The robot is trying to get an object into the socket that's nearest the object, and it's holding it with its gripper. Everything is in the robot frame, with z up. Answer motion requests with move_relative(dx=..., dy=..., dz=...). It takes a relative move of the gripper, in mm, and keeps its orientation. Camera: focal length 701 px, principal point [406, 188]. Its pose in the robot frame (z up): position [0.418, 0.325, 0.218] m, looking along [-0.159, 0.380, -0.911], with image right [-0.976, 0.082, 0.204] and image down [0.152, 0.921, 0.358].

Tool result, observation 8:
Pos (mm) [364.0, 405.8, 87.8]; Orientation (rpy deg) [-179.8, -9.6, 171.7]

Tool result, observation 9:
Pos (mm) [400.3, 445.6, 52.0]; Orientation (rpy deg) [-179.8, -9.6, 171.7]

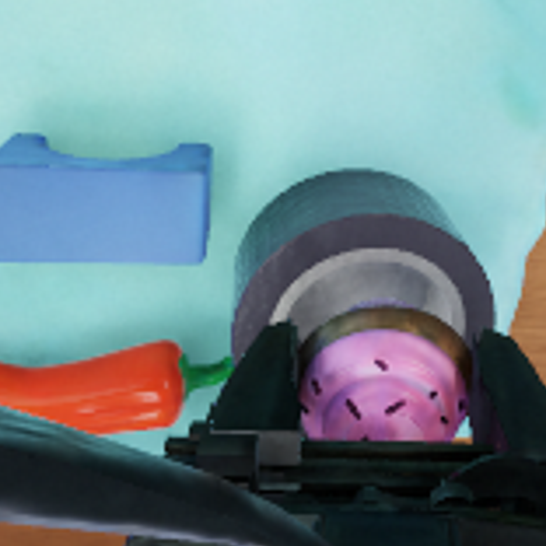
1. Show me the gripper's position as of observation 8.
[364.0, 405.8, 87.8]

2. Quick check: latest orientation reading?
[-179.8, -9.6, 171.7]
